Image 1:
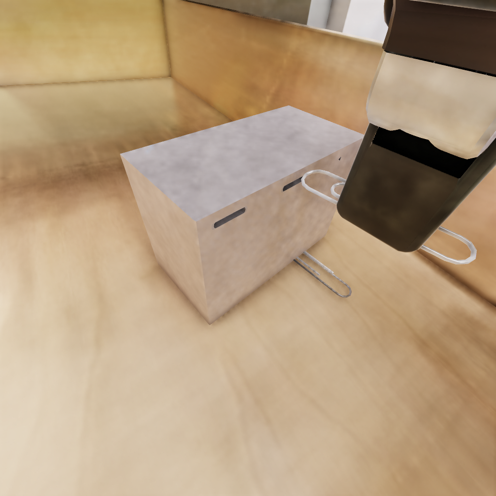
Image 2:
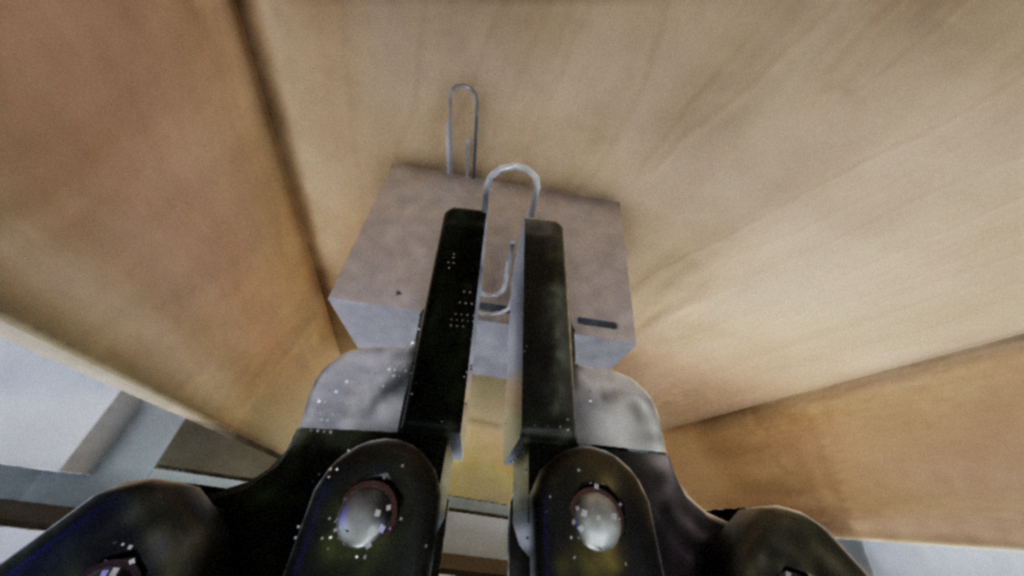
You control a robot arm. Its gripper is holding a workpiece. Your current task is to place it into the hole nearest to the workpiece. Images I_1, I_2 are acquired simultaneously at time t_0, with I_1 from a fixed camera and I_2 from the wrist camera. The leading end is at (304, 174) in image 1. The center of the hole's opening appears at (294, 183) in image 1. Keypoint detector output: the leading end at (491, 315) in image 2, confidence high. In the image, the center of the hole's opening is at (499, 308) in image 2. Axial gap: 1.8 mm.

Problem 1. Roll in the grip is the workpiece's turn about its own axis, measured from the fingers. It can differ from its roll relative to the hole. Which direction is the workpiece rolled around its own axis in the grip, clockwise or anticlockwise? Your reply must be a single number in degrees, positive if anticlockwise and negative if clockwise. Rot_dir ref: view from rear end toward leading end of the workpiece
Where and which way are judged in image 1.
8

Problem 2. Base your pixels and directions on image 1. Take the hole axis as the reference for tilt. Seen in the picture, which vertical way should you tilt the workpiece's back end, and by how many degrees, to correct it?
Down, 2°

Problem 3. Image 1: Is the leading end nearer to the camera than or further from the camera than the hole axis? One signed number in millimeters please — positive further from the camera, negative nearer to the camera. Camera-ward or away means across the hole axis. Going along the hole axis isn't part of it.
0

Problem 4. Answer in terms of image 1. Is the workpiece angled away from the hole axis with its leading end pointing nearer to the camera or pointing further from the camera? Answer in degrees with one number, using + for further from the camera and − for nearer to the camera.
1

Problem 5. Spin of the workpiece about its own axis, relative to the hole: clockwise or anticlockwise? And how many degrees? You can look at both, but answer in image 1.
12° anticlockwise

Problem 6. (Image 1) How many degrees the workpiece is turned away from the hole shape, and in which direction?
12° counterclockwise

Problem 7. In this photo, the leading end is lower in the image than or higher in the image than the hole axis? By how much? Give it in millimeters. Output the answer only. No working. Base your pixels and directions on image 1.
4 mm higher

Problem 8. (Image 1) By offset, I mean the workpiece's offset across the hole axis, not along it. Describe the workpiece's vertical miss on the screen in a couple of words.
Too far up

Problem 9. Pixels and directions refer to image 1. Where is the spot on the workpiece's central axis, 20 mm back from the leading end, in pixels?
(360, 200)

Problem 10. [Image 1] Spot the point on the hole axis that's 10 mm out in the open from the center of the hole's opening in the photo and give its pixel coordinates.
(318, 197)

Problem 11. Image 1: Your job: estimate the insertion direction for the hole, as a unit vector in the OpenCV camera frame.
[-0.68, -0.57, 0.47]

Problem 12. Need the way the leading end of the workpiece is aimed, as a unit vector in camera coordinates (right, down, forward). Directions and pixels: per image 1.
[-0.69, -0.54, 0.49]

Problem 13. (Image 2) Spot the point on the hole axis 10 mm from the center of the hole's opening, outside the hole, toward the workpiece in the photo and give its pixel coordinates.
(503, 288)

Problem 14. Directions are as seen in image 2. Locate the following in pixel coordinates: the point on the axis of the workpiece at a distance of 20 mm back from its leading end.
(496, 273)

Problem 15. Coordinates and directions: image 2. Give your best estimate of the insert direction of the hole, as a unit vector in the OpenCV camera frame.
[-0.13, 0.55, 0.82]

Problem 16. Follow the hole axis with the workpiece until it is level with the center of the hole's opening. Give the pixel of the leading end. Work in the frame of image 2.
(490, 318)

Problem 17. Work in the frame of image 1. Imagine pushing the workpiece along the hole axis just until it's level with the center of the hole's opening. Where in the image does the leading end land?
(300, 171)

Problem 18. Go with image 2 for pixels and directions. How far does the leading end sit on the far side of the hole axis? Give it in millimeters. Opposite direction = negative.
-4

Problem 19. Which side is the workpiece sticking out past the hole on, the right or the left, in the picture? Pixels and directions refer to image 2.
left

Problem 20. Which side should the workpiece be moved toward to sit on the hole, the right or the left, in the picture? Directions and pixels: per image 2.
right
